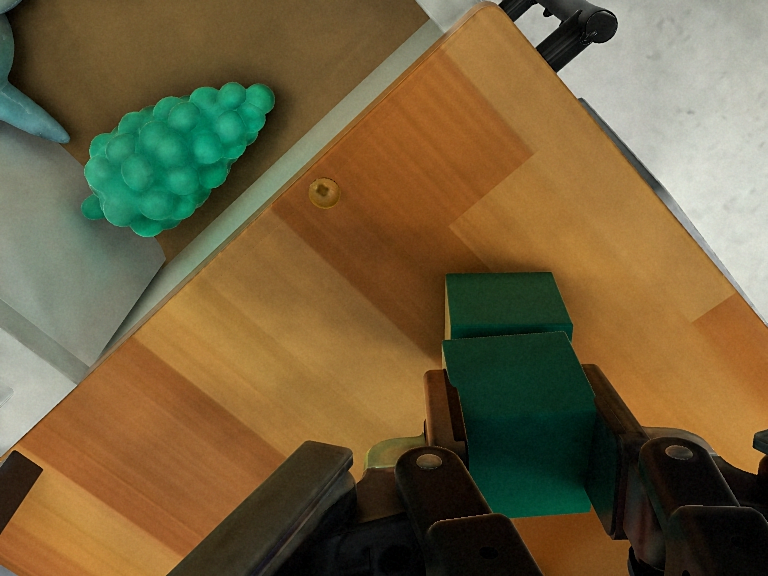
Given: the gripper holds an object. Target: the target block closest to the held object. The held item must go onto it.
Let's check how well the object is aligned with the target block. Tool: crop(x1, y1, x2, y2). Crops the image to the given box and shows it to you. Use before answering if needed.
crop(360, 280, 640, 560)
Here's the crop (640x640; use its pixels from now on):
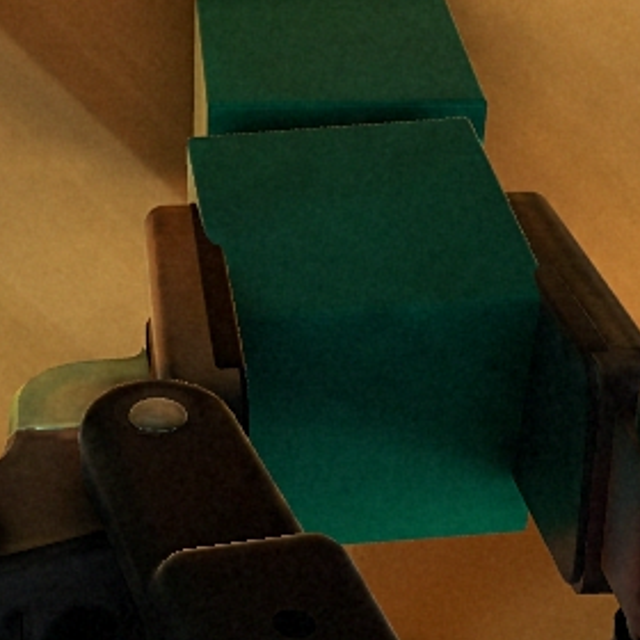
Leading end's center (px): (324, 238)
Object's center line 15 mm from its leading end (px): (352, 330)
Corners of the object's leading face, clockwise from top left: (185, 134), (469, 113), (452, 334), (190, 353)
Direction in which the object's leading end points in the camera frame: [-0.04, -0.49, 0.87]

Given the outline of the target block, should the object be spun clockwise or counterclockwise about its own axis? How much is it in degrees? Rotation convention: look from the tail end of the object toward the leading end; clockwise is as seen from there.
2° clockwise

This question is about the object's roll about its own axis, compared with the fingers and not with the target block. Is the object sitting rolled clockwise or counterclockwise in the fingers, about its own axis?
Counterclockwise

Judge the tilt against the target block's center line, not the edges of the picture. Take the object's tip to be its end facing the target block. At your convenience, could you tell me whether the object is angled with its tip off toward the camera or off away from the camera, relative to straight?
Toward

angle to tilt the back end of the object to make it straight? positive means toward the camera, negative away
+3°

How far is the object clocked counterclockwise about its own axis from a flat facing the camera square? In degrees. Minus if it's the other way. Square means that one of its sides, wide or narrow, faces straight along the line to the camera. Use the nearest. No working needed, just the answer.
-15
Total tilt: 5°
